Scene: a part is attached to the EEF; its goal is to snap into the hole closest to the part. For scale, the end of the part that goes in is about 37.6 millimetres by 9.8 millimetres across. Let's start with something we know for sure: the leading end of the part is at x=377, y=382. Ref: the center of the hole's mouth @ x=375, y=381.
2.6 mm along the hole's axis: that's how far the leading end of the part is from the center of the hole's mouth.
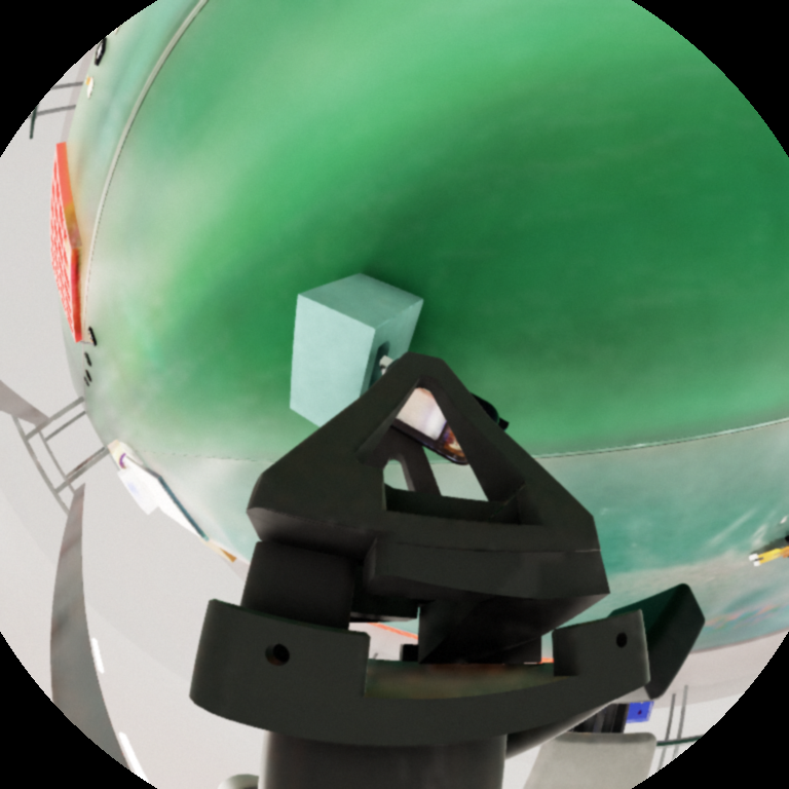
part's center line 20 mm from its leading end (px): x=420, y=406
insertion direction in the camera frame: [-0.86, -0.46, 0.22]
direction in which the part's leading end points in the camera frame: [-0.85, -0.47, 0.23]
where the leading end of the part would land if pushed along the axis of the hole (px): x=372, y=379
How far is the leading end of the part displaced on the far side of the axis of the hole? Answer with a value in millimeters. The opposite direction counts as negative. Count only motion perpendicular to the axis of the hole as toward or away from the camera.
-5.0
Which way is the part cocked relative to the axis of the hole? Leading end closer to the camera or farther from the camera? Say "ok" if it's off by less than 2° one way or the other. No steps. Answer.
ok
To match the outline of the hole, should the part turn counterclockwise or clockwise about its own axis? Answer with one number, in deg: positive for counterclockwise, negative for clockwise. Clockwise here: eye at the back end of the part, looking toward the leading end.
-15
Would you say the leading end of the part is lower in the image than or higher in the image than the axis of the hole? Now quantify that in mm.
0.0 mm
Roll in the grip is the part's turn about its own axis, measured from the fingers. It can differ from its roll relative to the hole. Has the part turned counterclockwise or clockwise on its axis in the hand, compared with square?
counterclockwise
